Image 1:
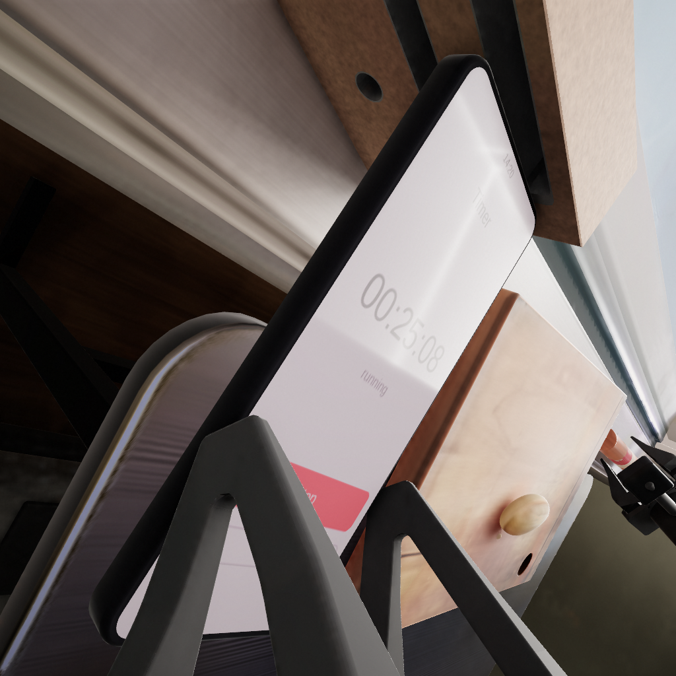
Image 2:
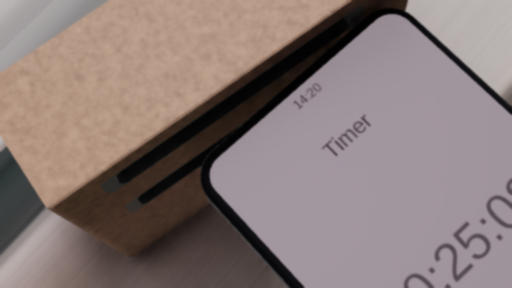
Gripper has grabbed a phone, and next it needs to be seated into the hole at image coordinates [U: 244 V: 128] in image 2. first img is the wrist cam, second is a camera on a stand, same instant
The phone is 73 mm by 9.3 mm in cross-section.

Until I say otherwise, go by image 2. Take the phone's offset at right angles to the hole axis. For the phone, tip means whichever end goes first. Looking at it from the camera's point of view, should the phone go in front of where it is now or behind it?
behind

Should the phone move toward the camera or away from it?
away

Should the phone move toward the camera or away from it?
away

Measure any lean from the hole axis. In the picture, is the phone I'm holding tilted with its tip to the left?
Yes

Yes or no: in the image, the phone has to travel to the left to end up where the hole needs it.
Yes

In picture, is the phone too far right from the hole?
Yes
